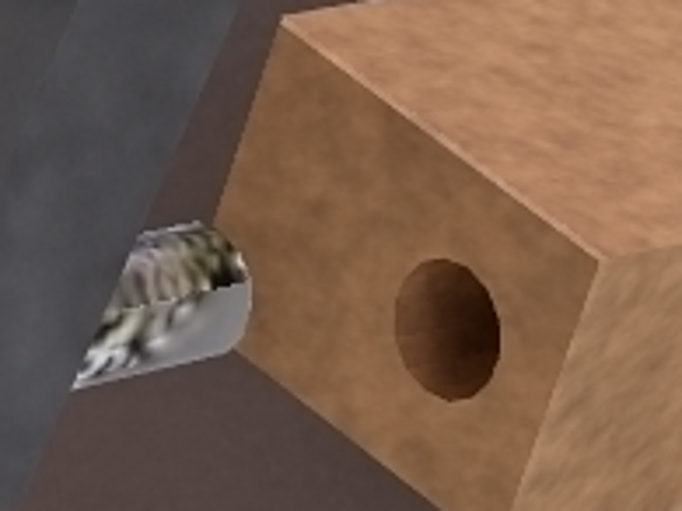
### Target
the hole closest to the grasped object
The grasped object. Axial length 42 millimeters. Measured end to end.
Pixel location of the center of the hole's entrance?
x=446, y=330
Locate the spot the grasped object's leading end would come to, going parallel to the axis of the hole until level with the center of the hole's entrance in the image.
x=429, y=241
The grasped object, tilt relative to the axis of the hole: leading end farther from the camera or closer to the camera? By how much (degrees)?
0°
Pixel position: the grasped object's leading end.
x=207, y=288
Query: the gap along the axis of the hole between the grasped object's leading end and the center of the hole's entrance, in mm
21.6
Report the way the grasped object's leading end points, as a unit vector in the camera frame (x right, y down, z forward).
[0.68, -0.15, 0.71]
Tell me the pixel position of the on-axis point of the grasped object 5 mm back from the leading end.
x=153, y=300
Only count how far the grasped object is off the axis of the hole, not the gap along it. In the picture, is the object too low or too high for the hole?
It's too high in the picture.
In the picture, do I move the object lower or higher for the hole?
Move it lower in the picture.
